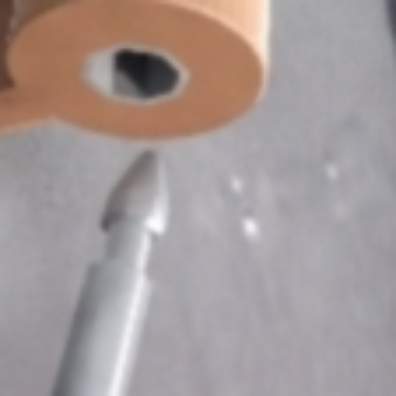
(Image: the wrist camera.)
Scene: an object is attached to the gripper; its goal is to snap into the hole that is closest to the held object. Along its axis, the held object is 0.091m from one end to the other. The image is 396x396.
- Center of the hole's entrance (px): (134, 75)
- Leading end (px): (150, 156)
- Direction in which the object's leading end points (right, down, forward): [0.22, -0.70, 0.68]
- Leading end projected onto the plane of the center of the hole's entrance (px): (156, 85)

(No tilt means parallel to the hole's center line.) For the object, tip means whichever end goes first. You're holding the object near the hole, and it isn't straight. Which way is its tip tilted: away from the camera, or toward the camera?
away

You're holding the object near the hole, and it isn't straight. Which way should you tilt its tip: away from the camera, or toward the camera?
toward

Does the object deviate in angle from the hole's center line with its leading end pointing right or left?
Right

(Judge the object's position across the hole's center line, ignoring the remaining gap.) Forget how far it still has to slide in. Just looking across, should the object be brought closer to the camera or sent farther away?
closer

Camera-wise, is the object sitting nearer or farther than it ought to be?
farther
